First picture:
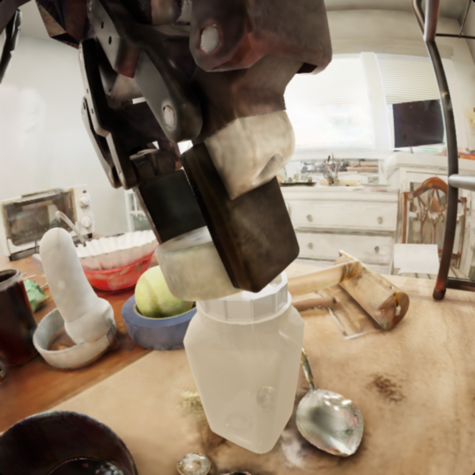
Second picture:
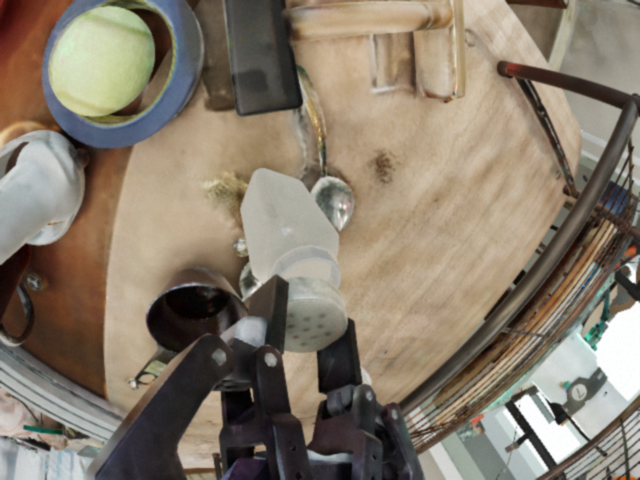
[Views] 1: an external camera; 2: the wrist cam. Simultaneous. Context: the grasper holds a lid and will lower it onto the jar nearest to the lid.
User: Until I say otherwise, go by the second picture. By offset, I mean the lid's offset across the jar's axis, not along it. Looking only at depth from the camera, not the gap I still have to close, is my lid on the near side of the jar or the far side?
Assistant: It's on the far side.
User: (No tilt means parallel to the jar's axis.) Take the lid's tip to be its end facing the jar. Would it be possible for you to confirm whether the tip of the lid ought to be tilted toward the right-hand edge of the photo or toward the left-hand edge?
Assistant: It ought to be tilted toward the left-hand edge.
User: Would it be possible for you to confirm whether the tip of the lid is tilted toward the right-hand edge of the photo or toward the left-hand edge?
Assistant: It is tilted toward the right-hand edge.
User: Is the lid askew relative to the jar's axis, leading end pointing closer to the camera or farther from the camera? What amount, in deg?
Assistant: Farther, 3.8°
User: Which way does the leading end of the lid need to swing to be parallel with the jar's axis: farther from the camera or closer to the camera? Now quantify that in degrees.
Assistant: Closer, 3.8°
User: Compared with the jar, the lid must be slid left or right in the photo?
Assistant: Right
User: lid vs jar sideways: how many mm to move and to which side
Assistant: 7 mm, right
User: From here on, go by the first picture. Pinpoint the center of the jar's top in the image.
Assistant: x=241, y=278
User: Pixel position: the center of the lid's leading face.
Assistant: x=225, y=273
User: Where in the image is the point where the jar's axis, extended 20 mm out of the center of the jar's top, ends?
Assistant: x=238, y=227
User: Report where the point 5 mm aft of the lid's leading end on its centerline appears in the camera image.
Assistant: x=221, y=260
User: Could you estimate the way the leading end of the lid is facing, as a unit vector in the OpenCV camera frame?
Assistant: [0.28, 0.94, 0.20]
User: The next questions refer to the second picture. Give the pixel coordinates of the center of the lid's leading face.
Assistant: x=303, y=305
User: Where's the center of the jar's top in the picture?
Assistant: x=308, y=285
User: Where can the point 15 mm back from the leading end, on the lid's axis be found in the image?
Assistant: x=304, y=328
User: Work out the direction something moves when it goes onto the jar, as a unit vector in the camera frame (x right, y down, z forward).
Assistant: [-0.31, -0.53, 0.79]
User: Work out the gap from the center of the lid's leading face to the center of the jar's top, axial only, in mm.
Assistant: 5 mm
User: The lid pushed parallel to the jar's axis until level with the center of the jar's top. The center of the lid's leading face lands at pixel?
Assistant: x=300, y=298
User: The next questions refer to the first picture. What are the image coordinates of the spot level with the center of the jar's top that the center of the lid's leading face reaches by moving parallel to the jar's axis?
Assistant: x=226, y=287
